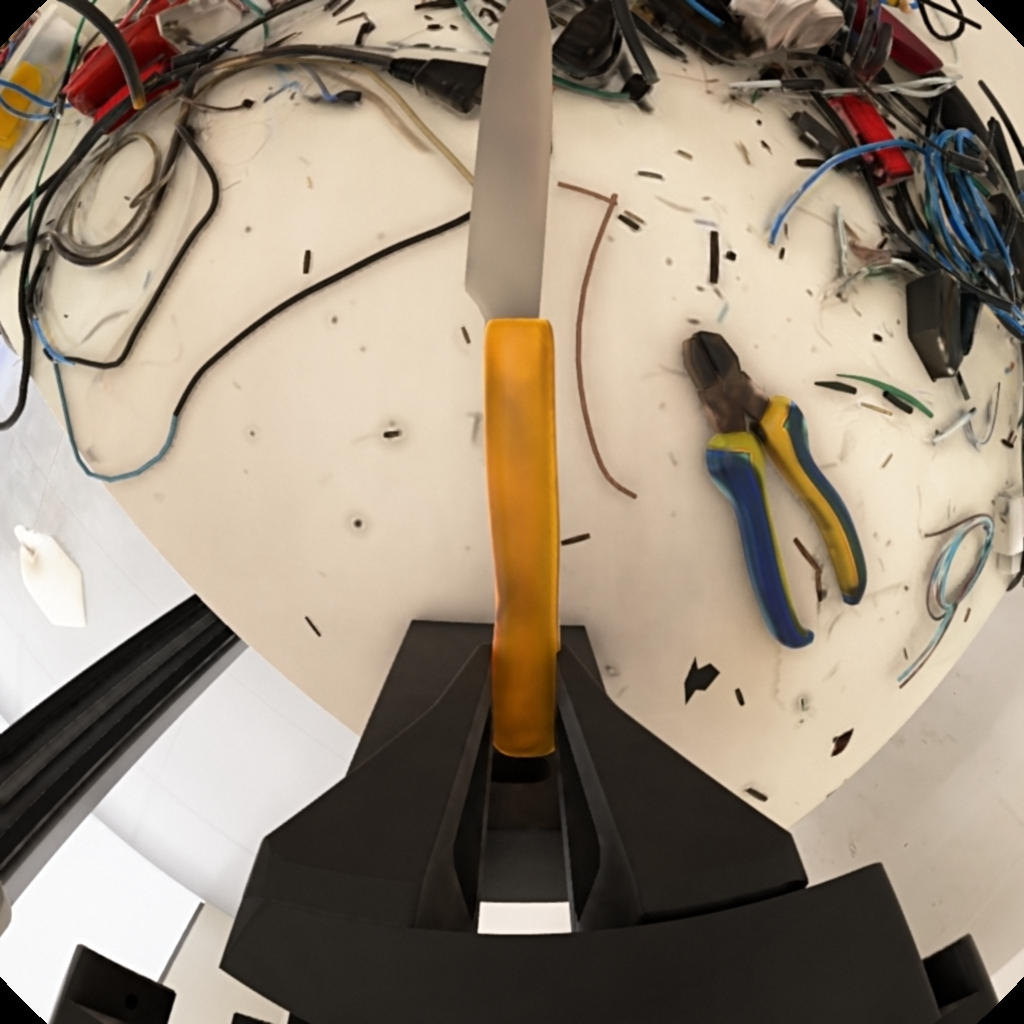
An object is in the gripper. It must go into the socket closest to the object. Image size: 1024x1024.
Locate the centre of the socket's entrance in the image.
(512, 767)
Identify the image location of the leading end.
(526, 750)
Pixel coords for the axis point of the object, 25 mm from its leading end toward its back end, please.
(525, 671)
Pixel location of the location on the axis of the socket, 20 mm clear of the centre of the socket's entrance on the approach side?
(516, 708)
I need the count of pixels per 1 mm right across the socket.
3.8
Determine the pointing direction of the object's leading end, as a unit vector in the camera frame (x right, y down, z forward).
[0.02, 0.97, 0.22]
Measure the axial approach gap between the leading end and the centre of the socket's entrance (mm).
4.8
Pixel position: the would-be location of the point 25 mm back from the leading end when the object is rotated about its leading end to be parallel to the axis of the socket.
(531, 671)
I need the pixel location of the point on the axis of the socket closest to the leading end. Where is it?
(513, 754)
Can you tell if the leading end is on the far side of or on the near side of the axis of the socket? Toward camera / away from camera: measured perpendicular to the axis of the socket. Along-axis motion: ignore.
far side
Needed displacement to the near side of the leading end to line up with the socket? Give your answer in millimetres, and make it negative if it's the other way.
+2.1
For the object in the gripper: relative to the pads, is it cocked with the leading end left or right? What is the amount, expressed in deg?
0°
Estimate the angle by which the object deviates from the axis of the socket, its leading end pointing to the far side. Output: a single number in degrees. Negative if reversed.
0
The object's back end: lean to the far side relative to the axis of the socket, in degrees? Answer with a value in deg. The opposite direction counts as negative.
0
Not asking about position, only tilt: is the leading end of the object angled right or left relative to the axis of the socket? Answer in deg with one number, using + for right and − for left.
+3
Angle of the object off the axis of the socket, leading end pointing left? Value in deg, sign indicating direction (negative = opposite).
-3
